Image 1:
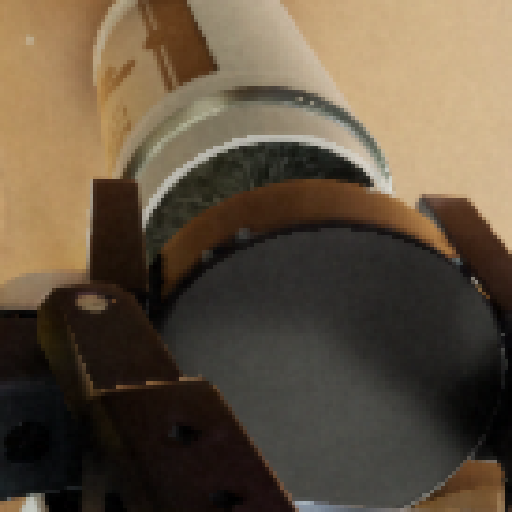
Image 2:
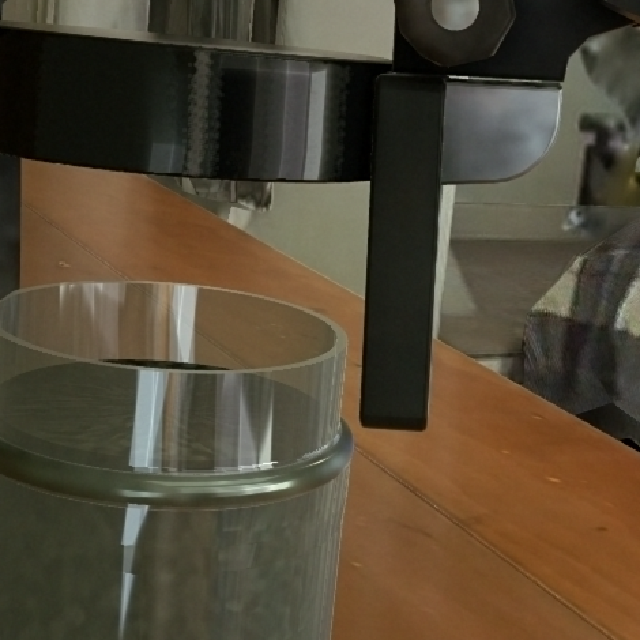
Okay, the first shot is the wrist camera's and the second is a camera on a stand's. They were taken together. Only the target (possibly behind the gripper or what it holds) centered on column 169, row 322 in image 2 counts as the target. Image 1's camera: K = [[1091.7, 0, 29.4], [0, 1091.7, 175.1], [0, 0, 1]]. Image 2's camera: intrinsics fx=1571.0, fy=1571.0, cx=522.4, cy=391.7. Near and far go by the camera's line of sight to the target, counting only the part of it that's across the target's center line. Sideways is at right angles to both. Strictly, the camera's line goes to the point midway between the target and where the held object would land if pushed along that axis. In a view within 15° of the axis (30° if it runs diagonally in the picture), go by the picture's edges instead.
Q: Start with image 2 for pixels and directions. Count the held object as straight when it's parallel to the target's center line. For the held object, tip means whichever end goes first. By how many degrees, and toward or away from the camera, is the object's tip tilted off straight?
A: 3 degrees, toward the camera.

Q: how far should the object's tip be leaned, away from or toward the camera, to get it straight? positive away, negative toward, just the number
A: +3°
